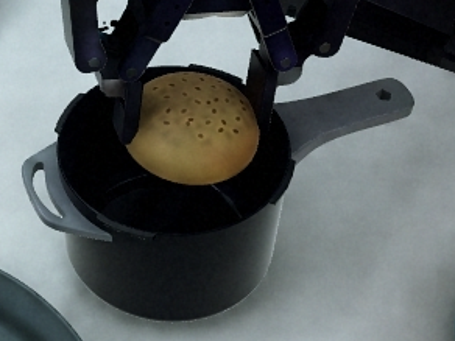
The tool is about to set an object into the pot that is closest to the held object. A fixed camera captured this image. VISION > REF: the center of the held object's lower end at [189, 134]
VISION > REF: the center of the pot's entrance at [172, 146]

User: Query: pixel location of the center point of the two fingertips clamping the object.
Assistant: [187, 136]

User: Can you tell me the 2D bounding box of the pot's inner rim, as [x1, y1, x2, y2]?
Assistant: [60, 67, 287, 234]

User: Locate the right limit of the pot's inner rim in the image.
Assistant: [288, 153]

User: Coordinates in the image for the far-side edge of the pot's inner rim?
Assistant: [177, 67]

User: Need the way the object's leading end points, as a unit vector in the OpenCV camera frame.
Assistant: [-0.03, 0.68, 0.73]

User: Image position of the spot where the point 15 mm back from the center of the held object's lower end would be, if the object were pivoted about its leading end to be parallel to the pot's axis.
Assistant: [190, 113]

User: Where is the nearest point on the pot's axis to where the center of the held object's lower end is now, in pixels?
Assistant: [173, 141]

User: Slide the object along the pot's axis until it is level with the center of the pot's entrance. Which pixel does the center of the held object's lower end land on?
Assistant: [189, 140]

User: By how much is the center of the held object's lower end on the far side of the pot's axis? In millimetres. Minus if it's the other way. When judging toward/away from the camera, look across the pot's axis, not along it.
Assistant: 5

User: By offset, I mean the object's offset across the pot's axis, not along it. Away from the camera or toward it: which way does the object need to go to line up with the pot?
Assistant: toward

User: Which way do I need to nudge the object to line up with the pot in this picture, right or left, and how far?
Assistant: Left, 8 mm

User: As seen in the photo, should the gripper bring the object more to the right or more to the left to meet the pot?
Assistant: It should bring it more to the left.

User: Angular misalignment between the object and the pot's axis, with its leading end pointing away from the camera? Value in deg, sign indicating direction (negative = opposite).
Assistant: -1

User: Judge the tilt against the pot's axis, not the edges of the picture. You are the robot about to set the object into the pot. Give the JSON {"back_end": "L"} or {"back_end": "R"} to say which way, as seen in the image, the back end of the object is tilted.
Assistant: {"back_end": "R"}

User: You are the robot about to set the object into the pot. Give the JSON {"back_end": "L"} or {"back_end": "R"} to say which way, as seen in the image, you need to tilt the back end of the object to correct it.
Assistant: {"back_end": "L"}
